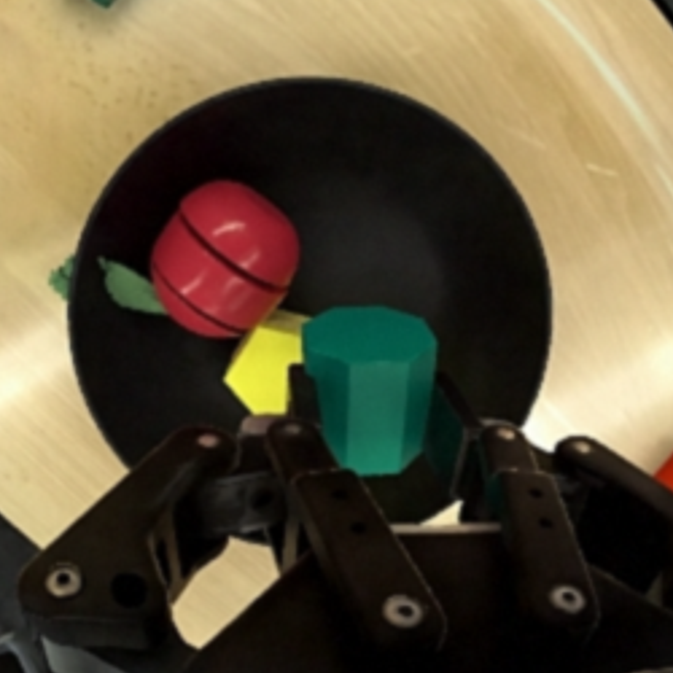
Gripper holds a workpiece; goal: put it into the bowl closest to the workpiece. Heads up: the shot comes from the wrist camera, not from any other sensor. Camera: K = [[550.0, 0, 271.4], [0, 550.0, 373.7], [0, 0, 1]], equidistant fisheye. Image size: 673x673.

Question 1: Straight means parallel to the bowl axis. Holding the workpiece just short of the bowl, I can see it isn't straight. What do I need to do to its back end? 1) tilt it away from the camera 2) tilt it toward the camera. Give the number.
2
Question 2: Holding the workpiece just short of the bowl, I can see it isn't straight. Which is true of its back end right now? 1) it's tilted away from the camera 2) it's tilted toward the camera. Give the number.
1
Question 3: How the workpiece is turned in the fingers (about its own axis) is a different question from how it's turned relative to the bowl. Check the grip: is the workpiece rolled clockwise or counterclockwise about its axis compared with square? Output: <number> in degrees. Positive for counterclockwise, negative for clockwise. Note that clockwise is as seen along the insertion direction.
5
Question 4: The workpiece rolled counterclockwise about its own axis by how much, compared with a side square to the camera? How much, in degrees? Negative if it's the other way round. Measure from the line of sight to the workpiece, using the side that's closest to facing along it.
-17
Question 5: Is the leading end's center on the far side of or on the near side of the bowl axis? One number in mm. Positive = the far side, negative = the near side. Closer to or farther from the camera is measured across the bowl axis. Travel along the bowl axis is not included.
9.3
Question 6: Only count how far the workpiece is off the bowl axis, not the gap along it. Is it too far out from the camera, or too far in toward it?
Too far out from the camera, 9.3 mm.
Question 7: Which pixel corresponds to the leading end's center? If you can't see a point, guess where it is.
(356, 358)
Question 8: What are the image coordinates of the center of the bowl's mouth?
(312, 336)
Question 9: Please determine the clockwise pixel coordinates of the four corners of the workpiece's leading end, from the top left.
(328, 307), (386, 305), (381, 404), (328, 407)
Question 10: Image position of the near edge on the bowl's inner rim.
(252, 91)
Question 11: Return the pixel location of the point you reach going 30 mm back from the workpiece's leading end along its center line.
(371, 408)
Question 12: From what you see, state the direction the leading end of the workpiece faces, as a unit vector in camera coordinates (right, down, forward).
[-0.01, -0.49, 0.87]
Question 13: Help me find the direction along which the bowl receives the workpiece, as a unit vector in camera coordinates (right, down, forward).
[0.05, -0.31, 0.95]
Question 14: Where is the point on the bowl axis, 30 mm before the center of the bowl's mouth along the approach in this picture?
(313, 362)
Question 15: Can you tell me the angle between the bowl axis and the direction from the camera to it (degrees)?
14°
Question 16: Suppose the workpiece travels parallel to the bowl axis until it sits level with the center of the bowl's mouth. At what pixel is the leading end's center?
(355, 354)
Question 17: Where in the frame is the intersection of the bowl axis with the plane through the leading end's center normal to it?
(312, 340)
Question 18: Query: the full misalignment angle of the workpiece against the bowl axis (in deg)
12°
